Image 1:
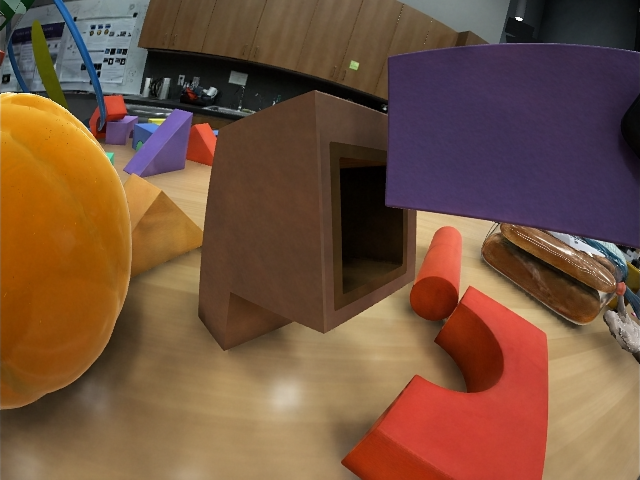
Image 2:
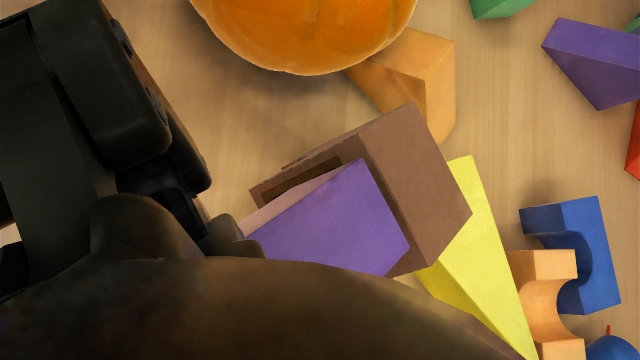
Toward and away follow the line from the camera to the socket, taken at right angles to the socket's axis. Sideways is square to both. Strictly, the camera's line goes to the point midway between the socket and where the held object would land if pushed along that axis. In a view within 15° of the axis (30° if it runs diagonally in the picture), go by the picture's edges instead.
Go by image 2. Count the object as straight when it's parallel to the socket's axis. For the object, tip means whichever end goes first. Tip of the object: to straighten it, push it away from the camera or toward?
Away
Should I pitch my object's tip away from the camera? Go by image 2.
Yes.
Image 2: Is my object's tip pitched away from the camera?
No.
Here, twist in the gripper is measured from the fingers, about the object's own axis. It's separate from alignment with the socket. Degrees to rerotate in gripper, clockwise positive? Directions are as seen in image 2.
+2°
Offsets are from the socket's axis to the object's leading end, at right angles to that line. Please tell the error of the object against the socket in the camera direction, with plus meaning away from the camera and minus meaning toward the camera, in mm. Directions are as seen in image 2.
-24.6 mm
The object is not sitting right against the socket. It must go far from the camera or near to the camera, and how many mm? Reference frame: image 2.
Far from the camera, by 24.6 mm.
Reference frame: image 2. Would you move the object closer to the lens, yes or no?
No
